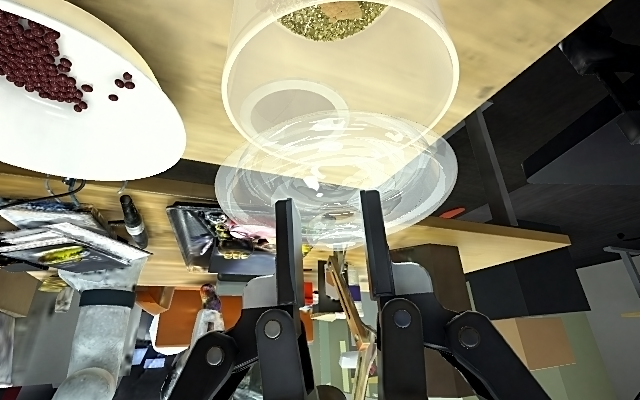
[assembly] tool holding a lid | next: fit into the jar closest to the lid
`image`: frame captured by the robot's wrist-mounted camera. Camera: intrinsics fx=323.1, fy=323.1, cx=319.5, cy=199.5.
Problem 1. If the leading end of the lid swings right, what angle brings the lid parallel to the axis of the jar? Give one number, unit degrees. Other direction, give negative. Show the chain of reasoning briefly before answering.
Leading end at (333, 174)
30 mm back along its center line: (340, 241)
If it were straight, that would be at (338, 243)
The difference has a component of 2.1 px right
At about 2.68 px/mm, that's 2.1 / 2.68 = 0.8 mm
Its rear end leans asin(0.8 / 30) = 2° that way, so its leading end points left
So: +2

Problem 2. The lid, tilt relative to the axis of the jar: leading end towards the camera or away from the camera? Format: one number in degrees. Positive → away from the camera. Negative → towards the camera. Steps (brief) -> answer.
Leading end at (333, 174)
30 mm back along its center line: (340, 241)
If it were straight, that would be at (338, 243)
The difference has a component of 1.5 px towards the camera
At about 0.81 px/mm, that's 1.5 / 0.81 = 1.9 mm
Its rear end leans asin(1.9 / 30) = 4° that way, so its leading end points away from the camera
So: +4

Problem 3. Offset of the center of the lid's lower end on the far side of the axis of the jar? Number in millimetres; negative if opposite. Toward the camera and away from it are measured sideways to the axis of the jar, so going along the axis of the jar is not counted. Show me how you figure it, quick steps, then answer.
Leading end at (333, 174), jar at (339, 107)
Gap along the axis ≈ 19.4 mm
Pushed straight in, it lands at (331, 135)
Its miss has a component of 27.1 px away from the camera
Scale that way ≈ 1.53 px/mm
Offset = 27.1 / 1.53 = 17.7 mm
So: +17.7

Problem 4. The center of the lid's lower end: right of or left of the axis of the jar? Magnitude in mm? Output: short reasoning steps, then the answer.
Leading end at (333, 174), jar at (339, 107)
Gap along the axis ≈ 19.4 mm
Pushed straight in, it lands at (331, 135)
Its miss has a component of 10.0 px left
Scale that way ≈ 2.41 px/mm
Offset = 10.0 / 2.41 = 4.1 mm
So: left, 4.1 mm

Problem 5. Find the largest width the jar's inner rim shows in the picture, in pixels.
228 px

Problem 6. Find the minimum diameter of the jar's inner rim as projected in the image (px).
160 px

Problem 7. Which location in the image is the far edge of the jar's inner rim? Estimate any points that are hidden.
(342, 164)

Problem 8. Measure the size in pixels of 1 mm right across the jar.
2.6

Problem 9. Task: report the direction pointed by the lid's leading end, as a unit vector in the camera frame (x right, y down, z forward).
[-0.06, -0.87, 0.48]

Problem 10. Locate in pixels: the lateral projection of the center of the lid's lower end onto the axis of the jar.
(342, 149)
